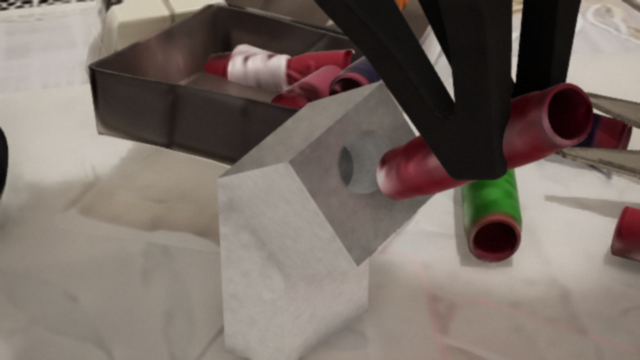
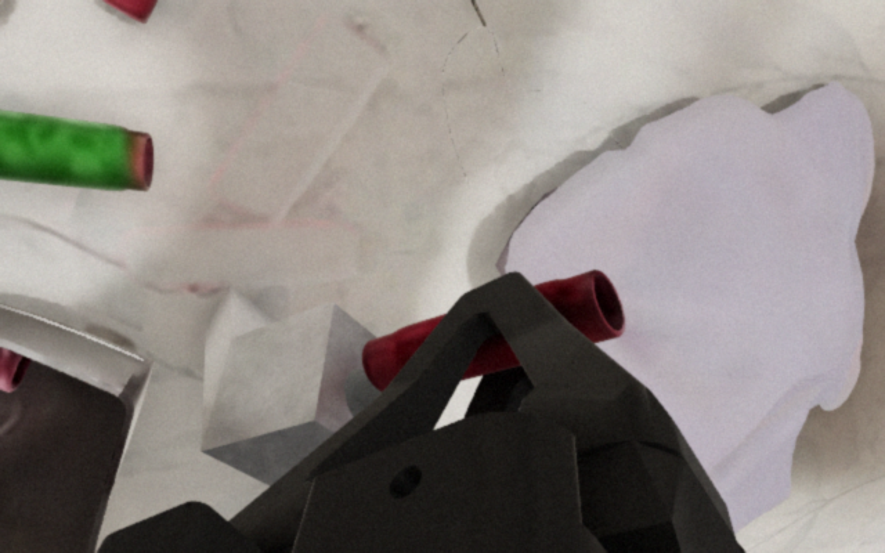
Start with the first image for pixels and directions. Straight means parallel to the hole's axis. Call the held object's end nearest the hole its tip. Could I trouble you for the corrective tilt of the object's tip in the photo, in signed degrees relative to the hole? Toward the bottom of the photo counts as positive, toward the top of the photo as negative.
-5°
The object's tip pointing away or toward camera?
toward
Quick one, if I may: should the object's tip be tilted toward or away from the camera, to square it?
Away
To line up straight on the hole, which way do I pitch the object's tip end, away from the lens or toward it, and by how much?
Away from the lens, 2°
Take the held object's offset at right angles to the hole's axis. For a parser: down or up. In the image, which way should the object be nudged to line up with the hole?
up
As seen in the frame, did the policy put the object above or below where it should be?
Below
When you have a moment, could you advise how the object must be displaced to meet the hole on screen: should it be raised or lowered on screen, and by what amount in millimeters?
Raised, 4.5 mm
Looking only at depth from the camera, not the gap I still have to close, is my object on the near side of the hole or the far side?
It's on the far side.
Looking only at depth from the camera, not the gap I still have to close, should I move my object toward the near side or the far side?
Toward the near side.
